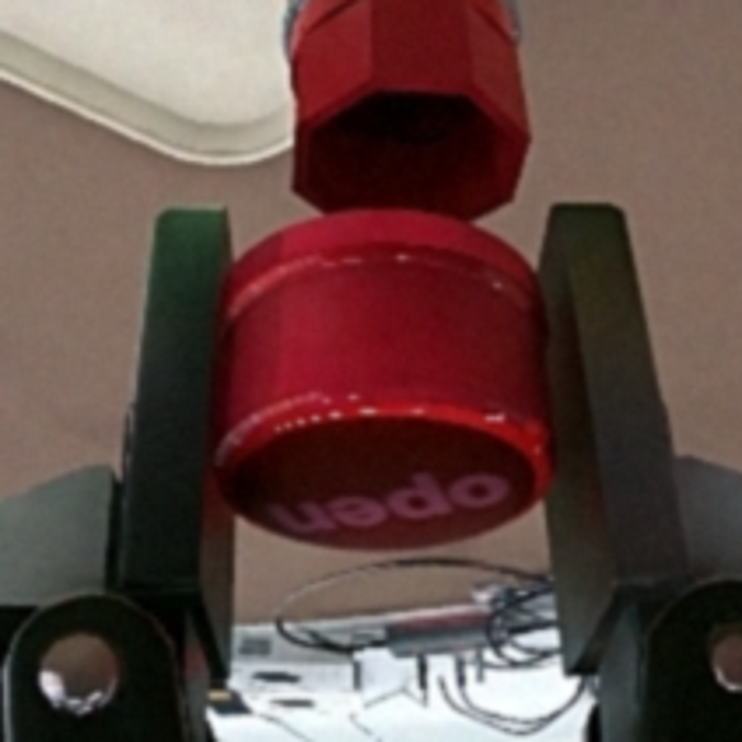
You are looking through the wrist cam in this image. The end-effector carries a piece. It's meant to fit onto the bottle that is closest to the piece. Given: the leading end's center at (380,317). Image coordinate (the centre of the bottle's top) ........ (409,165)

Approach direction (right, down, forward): [-0.06, -0.78, 0.62]
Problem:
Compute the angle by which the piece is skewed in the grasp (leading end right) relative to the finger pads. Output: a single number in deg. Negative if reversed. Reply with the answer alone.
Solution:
0
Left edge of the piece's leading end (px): (217,322)
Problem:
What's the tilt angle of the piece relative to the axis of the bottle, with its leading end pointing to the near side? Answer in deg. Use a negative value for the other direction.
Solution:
-1
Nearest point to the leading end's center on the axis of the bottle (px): (416,302)
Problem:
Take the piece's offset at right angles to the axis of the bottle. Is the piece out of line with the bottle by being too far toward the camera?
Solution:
No
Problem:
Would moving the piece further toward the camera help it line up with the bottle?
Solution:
Yes
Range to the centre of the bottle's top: 10.3 cm
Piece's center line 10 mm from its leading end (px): (382,414)
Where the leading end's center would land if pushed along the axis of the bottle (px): (376,180)
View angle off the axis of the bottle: 48°
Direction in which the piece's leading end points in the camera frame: [-0.05, -0.77, 0.64]
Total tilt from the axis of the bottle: 1°
